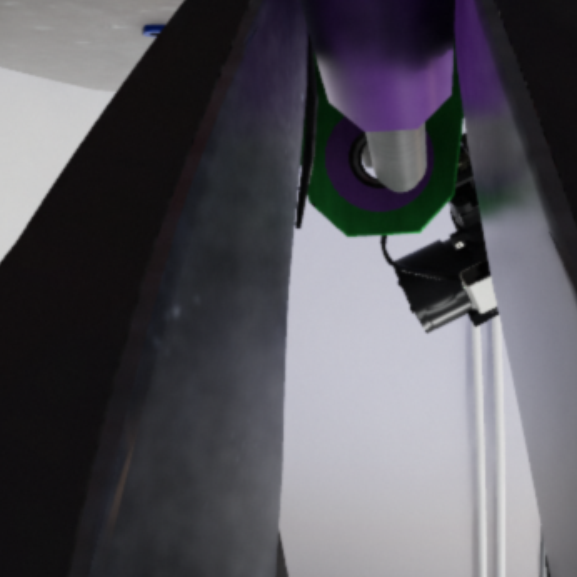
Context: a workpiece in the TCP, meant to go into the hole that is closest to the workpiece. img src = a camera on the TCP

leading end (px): (401, 175)
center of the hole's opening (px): (379, 157)
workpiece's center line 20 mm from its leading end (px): (393, 115)
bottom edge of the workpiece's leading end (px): (400, 194)
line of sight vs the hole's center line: 2°
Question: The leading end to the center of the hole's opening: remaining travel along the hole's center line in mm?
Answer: Unclear from nearly end-on: probably 0 to 9 mm. A side view would settle it.
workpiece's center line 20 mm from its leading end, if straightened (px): (402, 177)
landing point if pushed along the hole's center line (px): (400, 175)
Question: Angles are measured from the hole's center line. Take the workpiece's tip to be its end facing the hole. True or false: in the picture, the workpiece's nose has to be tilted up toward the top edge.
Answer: True
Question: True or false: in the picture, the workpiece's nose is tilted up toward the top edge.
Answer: False
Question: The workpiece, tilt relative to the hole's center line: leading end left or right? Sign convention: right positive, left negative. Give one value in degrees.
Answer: 3
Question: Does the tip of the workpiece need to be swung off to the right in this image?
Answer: No.
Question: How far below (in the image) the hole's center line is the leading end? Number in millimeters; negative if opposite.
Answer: 2.8
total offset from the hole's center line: 4.5 mm
